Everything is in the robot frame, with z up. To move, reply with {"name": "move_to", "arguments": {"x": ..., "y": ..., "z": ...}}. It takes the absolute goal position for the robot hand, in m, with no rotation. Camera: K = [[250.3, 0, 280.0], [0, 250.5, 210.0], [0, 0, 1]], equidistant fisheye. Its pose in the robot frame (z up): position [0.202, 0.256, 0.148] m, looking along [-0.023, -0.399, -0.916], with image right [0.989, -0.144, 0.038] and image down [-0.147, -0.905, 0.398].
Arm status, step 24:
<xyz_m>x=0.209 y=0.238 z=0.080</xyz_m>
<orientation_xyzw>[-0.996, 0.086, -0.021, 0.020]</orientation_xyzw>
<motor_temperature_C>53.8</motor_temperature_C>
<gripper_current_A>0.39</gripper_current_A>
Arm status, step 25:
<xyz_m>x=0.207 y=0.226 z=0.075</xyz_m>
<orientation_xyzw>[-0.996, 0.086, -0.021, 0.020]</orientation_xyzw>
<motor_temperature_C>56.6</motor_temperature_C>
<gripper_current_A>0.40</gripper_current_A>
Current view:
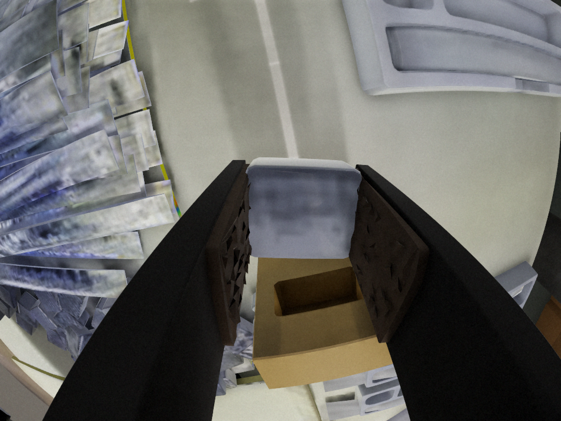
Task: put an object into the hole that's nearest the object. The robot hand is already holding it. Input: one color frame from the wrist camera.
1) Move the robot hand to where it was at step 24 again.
{"name": "move_to", "arguments": {"x": 0.209, "y": 0.238, "z": 0.080}}
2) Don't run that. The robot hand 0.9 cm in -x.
{"name": "move_to", "arguments": {"x": 0.198, "y": 0.226, "z": 0.075}}
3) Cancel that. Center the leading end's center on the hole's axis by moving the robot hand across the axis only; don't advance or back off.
{"name": "move_to", "arguments": {"x": 0.211, "y": 0.226, "z": 0.073}}
